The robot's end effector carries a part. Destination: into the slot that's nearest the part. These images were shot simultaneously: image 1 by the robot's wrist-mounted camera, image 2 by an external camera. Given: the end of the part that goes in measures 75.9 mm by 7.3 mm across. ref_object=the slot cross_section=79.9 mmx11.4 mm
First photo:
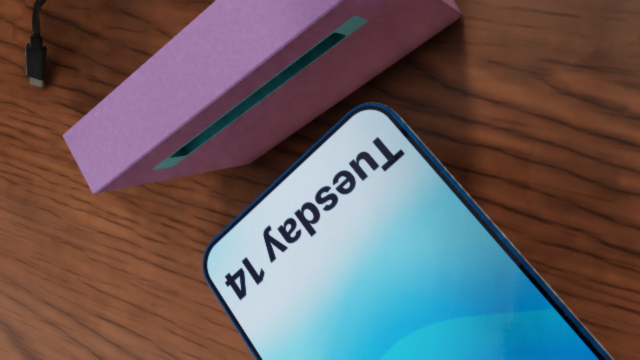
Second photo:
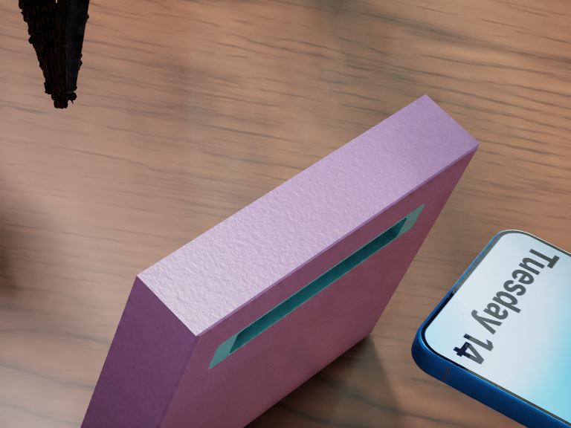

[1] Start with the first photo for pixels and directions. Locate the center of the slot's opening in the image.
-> (252, 100)
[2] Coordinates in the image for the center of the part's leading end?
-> (282, 178)
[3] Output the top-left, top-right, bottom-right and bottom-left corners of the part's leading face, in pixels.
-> (200, 247), (360, 98), (368, 104), (214, 248)
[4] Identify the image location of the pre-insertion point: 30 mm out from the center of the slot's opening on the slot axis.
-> (294, 172)
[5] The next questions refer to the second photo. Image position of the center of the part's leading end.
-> (455, 286)
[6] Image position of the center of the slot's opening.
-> (321, 282)
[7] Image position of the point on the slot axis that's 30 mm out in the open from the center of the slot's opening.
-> (390, 349)
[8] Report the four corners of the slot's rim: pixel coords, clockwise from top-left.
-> (238, 333), (408, 215), (396, 236), (228, 354)
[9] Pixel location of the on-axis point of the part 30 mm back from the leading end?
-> (546, 333)
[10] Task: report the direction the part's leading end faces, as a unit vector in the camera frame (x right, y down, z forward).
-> [-0.85, -0.44, 0.27]
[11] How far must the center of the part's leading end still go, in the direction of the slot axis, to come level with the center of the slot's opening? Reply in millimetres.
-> 34.0 mm
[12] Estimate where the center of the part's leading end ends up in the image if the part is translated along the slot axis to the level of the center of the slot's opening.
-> (374, 209)
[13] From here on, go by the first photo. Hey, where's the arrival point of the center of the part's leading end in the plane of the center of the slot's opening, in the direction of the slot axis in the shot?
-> (228, 81)
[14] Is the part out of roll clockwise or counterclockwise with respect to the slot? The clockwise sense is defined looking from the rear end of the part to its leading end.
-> clockwise
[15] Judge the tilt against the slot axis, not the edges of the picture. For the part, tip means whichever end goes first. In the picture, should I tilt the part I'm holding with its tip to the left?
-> No
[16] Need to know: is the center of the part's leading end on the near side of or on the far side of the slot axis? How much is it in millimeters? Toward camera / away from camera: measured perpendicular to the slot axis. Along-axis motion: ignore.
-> near side, 31.5 mm
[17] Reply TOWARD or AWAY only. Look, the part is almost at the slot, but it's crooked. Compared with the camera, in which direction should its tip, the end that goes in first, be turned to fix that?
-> TOWARD
